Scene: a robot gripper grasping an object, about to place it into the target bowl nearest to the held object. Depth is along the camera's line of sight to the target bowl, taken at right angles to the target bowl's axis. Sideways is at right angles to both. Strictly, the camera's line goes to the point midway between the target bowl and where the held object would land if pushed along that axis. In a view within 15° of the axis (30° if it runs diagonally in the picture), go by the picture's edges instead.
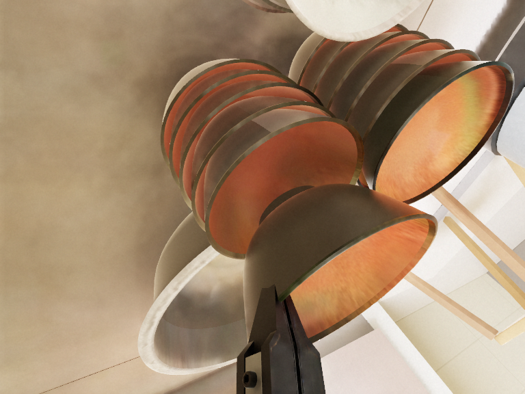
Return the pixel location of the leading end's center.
[291, 212]
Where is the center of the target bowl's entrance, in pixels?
[290, 199]
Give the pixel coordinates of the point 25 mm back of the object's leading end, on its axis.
[310, 240]
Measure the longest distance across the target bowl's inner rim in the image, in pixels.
176 px
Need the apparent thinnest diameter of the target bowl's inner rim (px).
101 px
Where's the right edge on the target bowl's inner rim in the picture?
[359, 144]
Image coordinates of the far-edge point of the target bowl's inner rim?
[315, 231]
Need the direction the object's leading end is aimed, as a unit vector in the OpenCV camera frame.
[-0.44, -0.66, 0.61]
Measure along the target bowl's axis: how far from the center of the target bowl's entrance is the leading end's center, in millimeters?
5.5 mm
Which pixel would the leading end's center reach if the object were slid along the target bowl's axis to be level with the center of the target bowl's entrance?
[287, 207]
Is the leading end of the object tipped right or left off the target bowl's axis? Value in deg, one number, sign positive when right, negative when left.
2
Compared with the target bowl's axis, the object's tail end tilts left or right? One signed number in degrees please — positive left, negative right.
2
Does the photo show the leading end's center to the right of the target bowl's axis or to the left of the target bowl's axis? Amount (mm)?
Left, 5.3 mm
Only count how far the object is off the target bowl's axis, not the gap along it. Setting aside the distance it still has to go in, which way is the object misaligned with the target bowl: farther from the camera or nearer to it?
Farther
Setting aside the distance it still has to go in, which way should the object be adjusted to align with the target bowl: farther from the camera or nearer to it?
Nearer
